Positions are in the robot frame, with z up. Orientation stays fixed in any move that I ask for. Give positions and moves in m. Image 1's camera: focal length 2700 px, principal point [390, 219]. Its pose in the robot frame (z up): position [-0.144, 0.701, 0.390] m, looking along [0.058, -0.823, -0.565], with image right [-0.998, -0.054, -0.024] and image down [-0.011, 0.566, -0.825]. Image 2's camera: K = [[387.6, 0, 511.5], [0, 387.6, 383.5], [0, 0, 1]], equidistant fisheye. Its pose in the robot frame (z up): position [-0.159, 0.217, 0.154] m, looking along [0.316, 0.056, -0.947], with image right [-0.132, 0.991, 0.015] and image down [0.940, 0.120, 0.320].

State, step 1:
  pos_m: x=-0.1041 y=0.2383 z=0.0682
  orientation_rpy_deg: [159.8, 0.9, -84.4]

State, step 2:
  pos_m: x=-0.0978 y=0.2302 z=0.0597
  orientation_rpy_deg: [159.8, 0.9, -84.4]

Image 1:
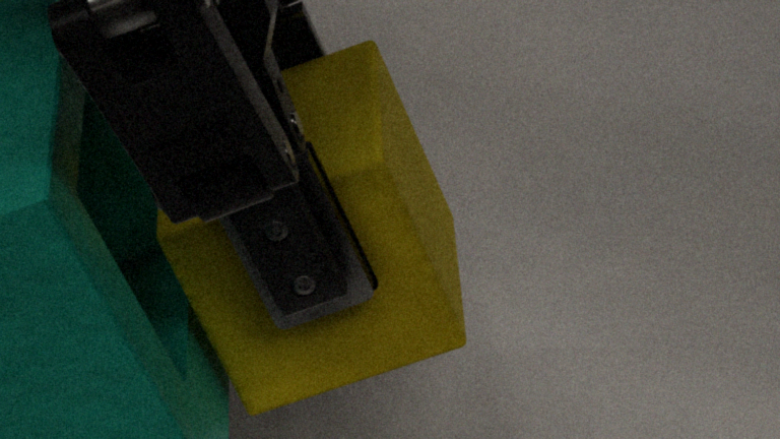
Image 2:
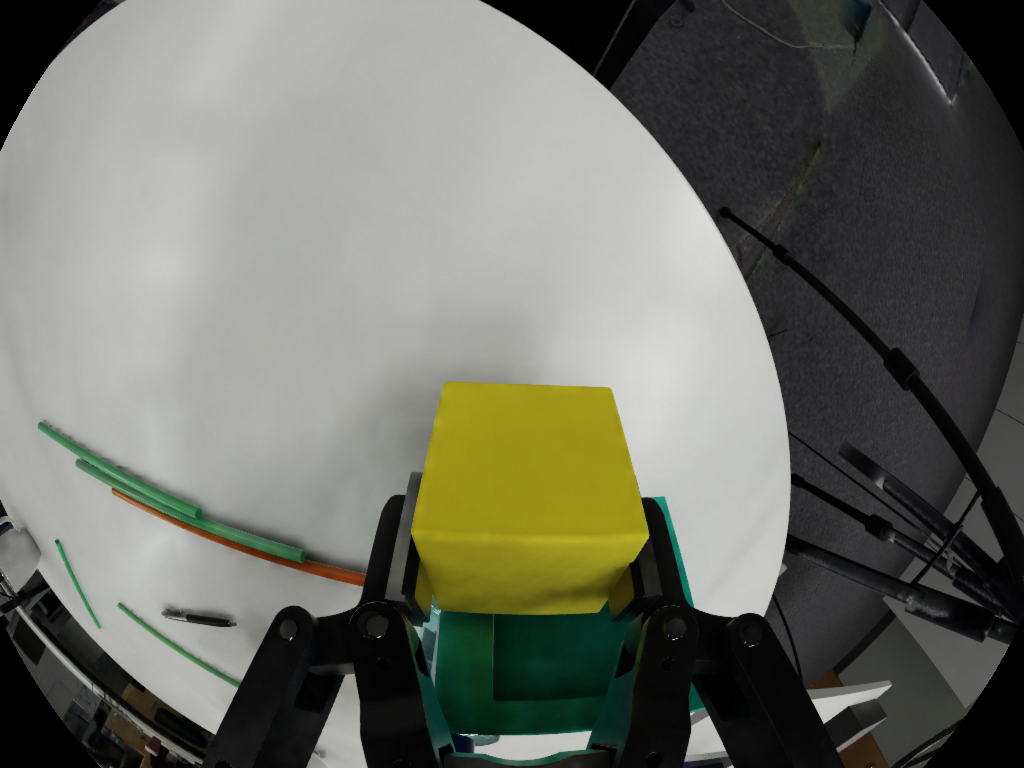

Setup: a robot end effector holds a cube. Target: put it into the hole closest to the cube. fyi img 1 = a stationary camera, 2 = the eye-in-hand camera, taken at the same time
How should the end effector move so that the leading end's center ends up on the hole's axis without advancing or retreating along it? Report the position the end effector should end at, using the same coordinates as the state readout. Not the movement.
x=-0.0903 y=0.2477 z=0.0844
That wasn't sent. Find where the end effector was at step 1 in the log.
x=-0.1041 y=0.2383 z=0.0682
